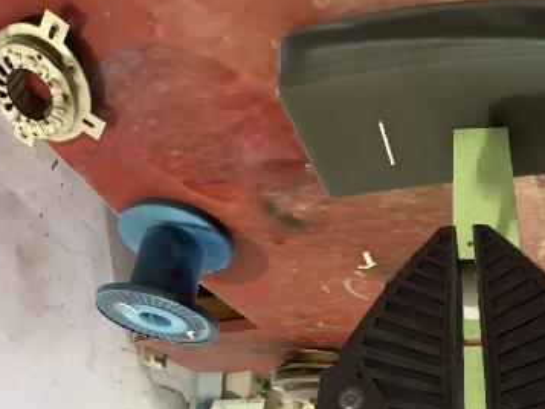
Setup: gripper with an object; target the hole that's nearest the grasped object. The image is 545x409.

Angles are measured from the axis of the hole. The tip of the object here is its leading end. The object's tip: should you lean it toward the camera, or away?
away
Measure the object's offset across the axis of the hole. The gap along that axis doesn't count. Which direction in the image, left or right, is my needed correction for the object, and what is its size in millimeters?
Left, 1.3 mm
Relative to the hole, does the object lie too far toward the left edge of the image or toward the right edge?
It lies too far toward the right edge.
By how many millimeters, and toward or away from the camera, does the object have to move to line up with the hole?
5.4 mm toward the camera.
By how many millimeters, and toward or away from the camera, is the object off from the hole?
5.4 mm away from the camera.
